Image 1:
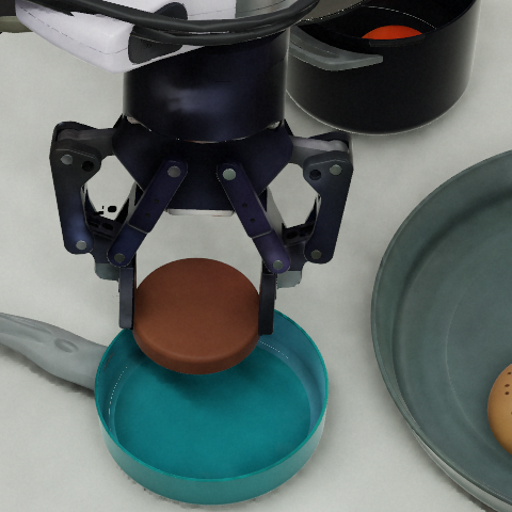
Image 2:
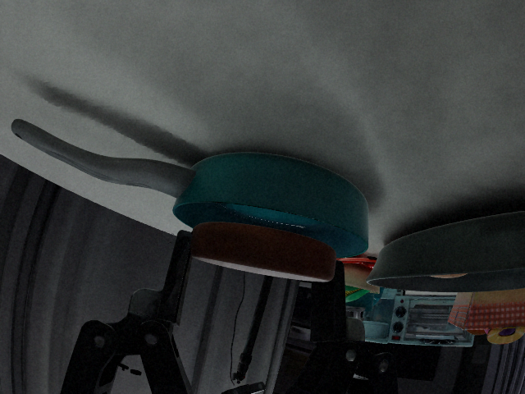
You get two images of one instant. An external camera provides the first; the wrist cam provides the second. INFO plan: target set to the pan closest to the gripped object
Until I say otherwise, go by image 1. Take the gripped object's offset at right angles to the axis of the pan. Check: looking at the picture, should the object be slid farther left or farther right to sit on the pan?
Farther right
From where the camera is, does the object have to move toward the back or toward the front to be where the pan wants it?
front
